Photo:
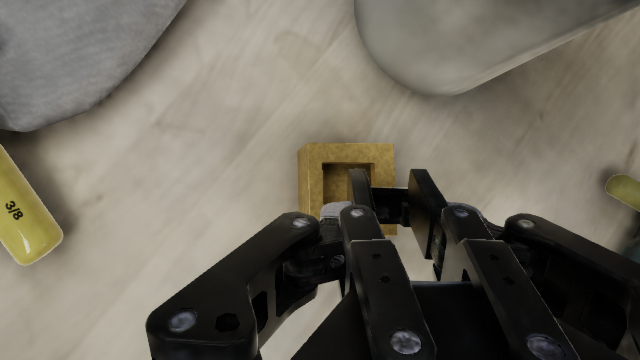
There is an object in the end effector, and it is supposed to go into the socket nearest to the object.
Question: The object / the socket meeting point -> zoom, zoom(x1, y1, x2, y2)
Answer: zoom(250, 130, 410, 290)
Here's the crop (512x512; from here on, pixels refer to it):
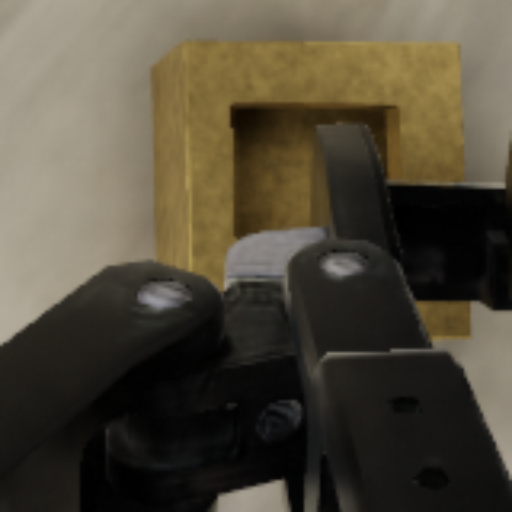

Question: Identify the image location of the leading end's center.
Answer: (424, 240)

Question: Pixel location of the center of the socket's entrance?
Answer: (319, 170)

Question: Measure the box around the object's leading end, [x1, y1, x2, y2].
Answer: [341, 179, 508, 300]

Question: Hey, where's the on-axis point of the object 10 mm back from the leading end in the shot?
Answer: (437, 254)

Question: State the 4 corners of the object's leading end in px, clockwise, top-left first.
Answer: (344, 179), (508, 181), (503, 300), (341, 299)

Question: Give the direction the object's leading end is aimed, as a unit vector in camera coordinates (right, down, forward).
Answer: [-0.02, -0.12, 0.99]

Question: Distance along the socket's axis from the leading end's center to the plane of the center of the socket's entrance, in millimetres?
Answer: 14 mm

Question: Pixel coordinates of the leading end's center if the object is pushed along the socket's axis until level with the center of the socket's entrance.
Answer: (389, 241)

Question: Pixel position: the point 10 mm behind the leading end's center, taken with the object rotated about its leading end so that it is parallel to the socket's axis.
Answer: (453, 240)

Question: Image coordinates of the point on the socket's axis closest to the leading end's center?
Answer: (349, 164)

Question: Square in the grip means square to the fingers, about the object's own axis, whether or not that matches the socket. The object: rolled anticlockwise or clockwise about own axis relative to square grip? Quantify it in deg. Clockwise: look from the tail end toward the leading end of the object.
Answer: anticlockwise, 0.2°

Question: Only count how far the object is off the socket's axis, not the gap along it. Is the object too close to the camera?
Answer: No.

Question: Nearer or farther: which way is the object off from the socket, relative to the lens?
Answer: Farther

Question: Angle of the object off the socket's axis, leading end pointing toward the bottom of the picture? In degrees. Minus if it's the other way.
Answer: -9.7

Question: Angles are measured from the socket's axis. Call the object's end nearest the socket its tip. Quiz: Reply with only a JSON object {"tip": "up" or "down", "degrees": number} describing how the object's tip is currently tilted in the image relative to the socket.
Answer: {"tip": "up", "degrees": 9.7}

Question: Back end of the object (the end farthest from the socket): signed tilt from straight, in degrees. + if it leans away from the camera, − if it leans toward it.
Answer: -13.1°

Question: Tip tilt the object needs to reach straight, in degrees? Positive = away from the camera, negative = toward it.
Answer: -13.1°
